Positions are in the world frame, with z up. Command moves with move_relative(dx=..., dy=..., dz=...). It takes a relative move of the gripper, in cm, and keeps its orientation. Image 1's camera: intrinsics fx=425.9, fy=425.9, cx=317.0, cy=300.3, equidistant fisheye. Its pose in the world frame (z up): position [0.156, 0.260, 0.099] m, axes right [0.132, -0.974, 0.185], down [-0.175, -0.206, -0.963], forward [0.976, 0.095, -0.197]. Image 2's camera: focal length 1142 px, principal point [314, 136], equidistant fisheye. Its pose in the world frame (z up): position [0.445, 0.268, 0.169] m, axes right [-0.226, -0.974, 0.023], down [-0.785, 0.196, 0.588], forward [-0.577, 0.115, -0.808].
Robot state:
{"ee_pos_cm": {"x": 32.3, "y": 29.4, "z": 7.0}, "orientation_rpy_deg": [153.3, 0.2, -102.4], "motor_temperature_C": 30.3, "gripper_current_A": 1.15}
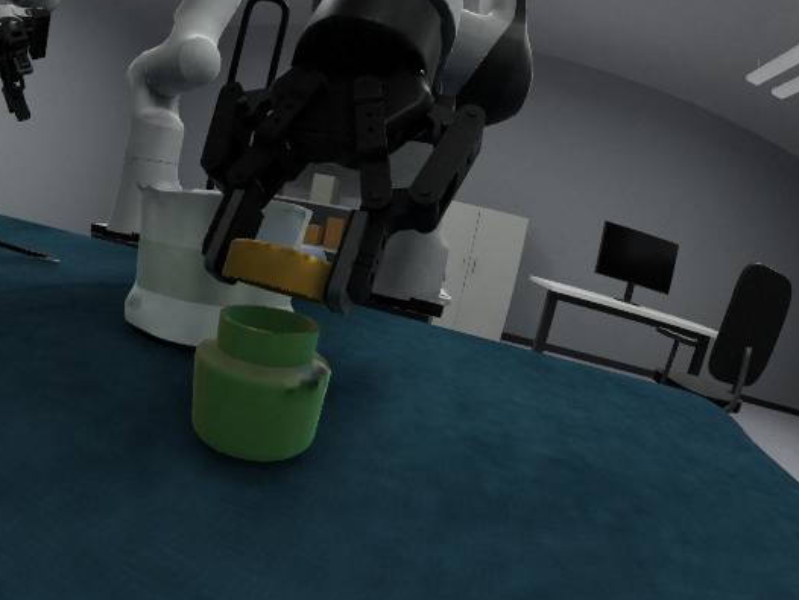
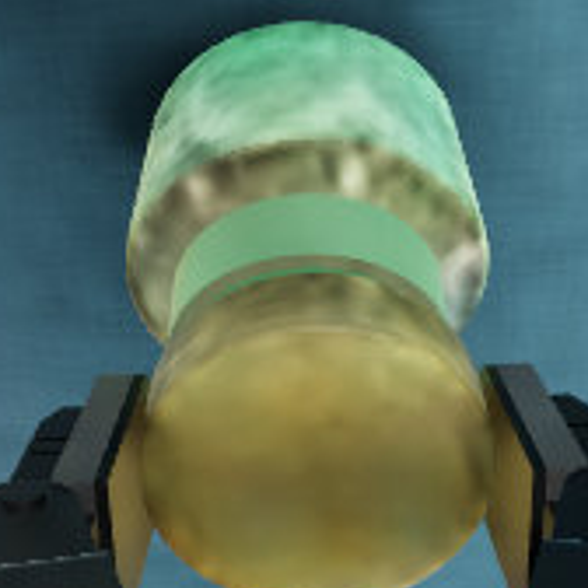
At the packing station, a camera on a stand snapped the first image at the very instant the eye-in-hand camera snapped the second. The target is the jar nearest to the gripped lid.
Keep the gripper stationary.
move_relative(dx=0.0, dy=0.0, dz=0.0)
